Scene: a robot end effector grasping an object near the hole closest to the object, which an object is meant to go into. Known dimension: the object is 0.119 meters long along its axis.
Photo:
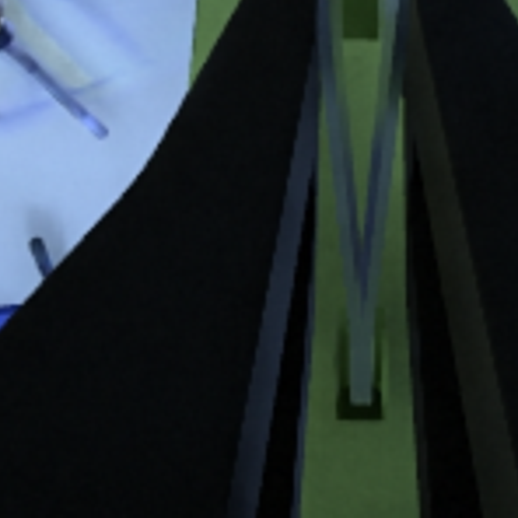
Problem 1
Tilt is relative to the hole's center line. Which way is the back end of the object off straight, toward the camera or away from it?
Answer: Away from the camera, by 5°.
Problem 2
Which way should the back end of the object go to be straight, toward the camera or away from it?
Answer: Toward the camera, by 5°.
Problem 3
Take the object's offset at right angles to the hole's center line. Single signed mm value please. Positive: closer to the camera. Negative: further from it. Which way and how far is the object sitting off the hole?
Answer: 1.6
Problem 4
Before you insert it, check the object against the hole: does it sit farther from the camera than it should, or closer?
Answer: Closer
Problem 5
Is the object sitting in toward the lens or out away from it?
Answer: in
